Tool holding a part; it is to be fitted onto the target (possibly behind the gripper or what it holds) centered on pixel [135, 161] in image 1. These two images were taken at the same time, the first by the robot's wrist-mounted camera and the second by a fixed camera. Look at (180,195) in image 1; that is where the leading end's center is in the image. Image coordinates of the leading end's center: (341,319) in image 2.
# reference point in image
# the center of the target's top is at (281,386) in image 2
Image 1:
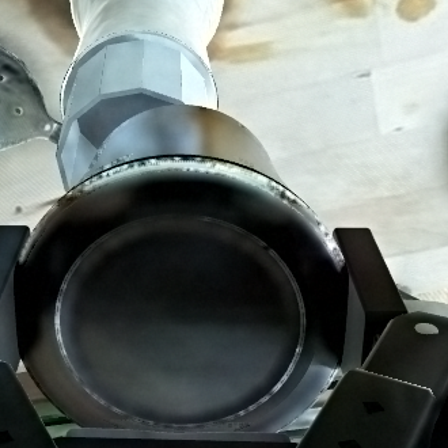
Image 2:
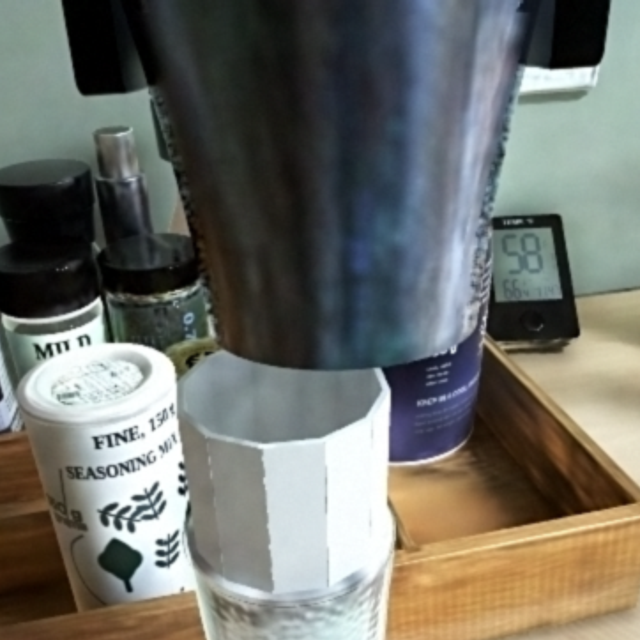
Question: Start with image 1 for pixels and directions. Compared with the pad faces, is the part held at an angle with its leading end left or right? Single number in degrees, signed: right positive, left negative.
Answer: 0.0
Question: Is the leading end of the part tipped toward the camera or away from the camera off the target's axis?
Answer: Away
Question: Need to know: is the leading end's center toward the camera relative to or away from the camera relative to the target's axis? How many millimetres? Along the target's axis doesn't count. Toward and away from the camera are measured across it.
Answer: Away, 1.6 mm
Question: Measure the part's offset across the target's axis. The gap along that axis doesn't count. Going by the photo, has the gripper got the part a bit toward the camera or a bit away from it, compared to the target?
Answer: A bit away from the camera, 1.6 mm.
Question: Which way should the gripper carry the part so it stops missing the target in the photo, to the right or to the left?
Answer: It should carry it to the left.
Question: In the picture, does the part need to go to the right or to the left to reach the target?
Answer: It needs to go to the left.
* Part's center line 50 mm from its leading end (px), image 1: (179,295)
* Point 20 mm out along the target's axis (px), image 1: (132,199)
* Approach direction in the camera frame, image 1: [0.05, -0.52, 0.85]
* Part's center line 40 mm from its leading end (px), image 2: (334,75)
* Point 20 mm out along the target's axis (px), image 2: (275,290)
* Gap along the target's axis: 14.9 mm
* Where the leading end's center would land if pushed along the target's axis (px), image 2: (342,390)
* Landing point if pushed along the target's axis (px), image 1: (180,167)
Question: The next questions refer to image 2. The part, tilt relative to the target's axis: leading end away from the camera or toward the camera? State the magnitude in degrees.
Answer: Toward, 6.4°
